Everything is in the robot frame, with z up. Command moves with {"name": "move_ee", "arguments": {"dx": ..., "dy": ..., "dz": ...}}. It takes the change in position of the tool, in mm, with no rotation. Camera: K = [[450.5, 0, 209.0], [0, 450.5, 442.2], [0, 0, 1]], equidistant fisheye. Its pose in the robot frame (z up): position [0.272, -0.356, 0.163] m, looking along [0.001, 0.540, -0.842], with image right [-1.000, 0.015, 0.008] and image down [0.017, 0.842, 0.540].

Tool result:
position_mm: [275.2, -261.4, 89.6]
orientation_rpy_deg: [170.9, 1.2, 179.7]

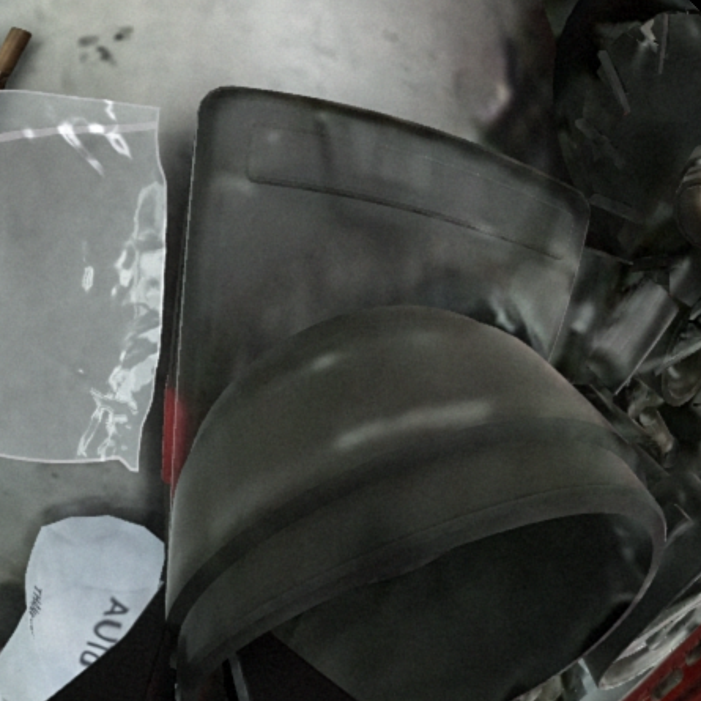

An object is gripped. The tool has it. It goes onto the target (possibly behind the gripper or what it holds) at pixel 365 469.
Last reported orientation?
[170.9, 1.2, 179.7]
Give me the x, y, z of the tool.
[275.2, -261.4, 89.6]
